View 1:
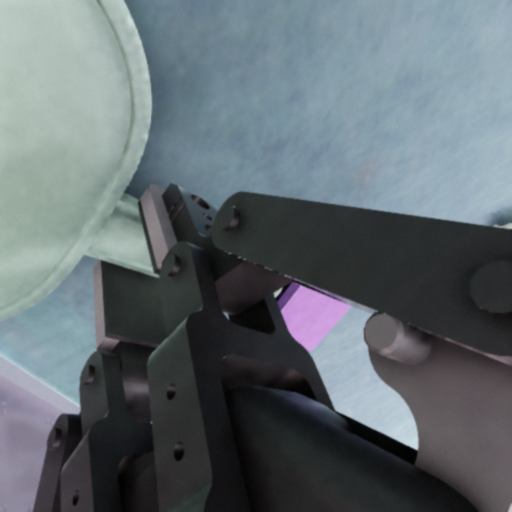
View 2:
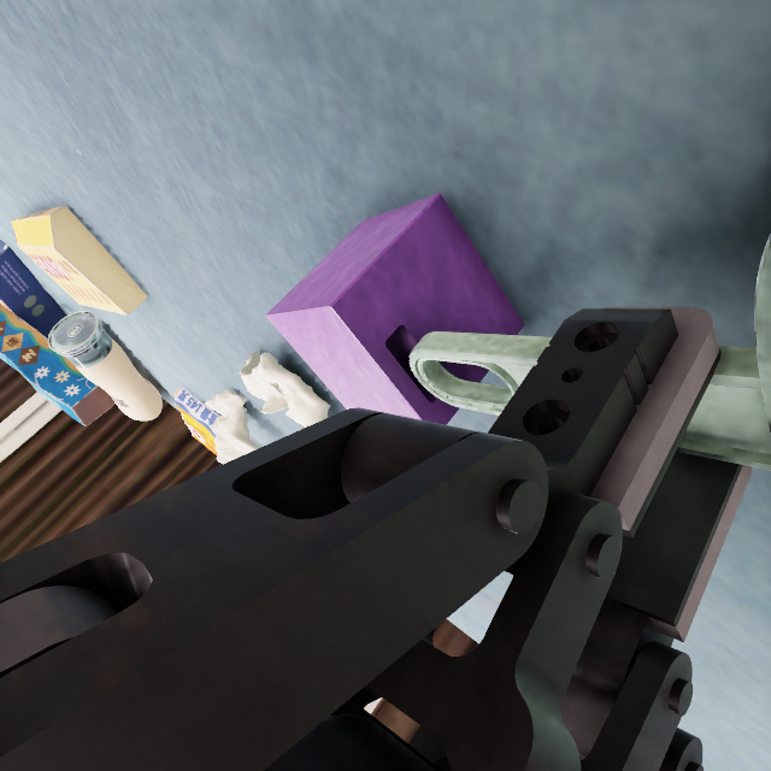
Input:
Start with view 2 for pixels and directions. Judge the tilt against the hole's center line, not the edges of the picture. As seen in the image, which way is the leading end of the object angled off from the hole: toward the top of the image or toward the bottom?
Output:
top
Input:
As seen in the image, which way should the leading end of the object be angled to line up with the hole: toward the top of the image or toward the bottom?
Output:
bottom
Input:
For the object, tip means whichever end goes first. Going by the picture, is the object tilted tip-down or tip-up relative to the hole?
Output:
tip-up
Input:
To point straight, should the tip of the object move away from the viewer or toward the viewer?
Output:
away
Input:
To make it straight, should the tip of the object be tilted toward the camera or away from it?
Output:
The tip should be tilted 7.8° away from the camera.
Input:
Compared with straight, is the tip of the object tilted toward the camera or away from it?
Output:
The tip is tilted 7.8° toward the camera.
